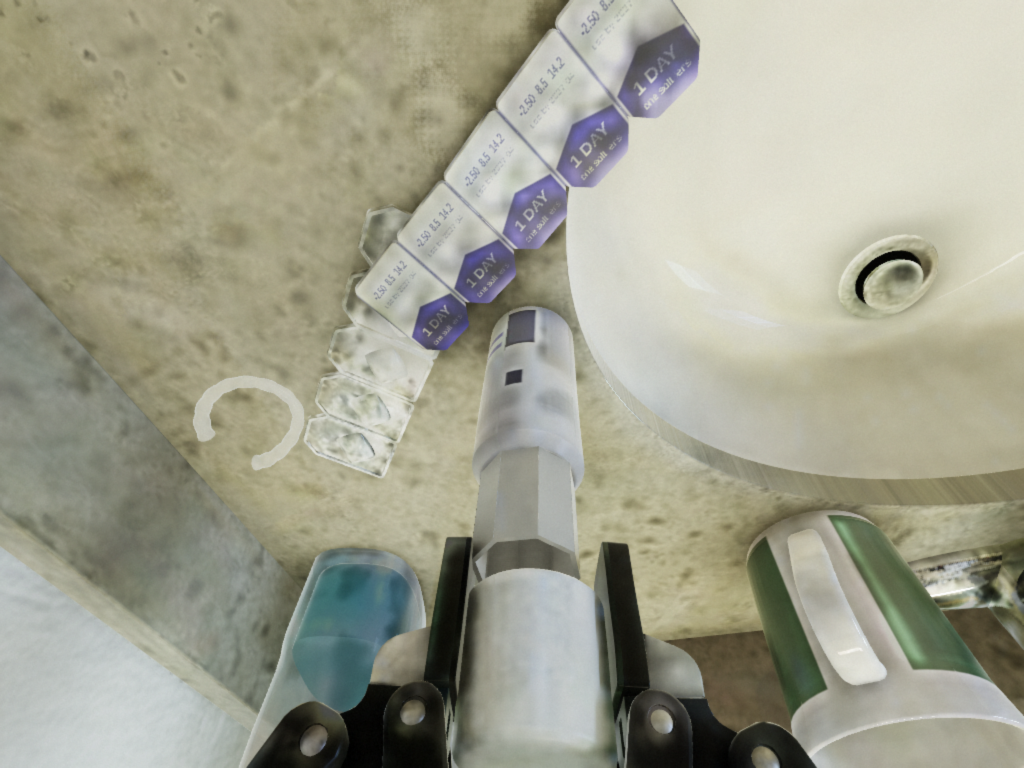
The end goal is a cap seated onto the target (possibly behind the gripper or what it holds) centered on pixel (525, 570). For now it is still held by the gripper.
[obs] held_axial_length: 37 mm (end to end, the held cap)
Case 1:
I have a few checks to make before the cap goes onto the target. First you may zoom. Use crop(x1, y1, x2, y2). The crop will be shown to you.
crop(300, 388, 680, 768)
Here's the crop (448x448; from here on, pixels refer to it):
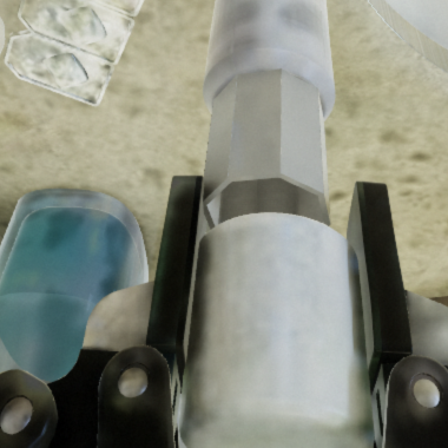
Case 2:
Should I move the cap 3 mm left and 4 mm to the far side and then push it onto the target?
No. That move goes the wrong way. Shift the cap 3 mm left and 4 mm to the near side. Then slide it straight on.
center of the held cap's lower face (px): [276, 254]
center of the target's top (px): [265, 214]
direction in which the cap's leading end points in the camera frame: [0.05, -0.60, 0.80]
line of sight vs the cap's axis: 59°
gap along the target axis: 8 mm
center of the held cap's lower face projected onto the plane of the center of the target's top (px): [276, 224]
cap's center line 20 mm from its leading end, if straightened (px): [274, 349]
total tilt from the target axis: 1°
